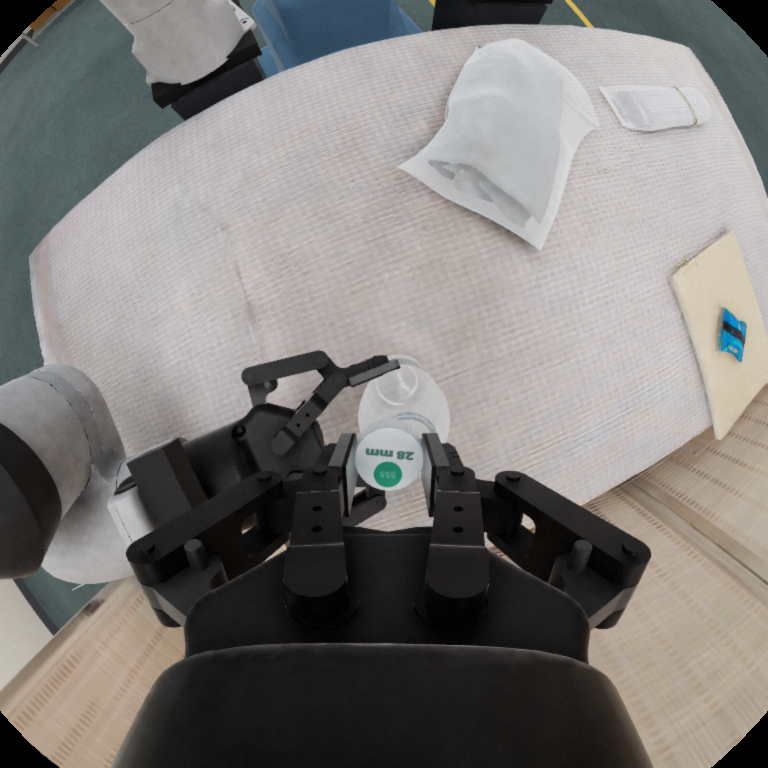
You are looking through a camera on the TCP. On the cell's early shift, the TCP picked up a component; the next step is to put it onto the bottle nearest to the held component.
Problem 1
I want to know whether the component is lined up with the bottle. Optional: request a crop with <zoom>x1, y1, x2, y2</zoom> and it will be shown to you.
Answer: <zoom>300, 380, 470, 550</zoom>
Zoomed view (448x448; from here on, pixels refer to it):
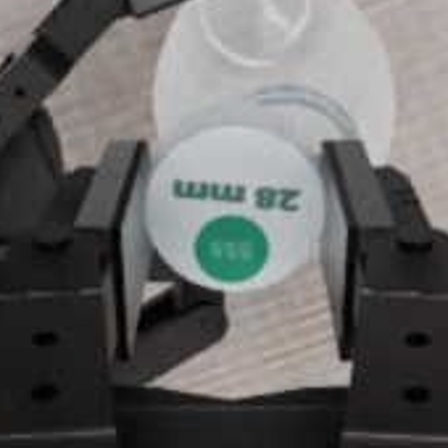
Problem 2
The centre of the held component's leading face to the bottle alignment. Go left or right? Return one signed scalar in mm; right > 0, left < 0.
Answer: 10
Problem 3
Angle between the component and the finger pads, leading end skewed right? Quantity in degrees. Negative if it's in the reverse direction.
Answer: 0
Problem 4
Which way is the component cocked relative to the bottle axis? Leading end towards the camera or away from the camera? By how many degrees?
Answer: 0°
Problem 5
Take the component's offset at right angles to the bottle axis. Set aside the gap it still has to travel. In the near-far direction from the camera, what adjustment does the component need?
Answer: Move it farther from the camera.
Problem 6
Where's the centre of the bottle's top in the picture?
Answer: (288, 190)
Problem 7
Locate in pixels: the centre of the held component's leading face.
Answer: (235, 184)
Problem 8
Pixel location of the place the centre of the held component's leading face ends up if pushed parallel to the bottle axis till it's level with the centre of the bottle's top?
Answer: (235, 177)
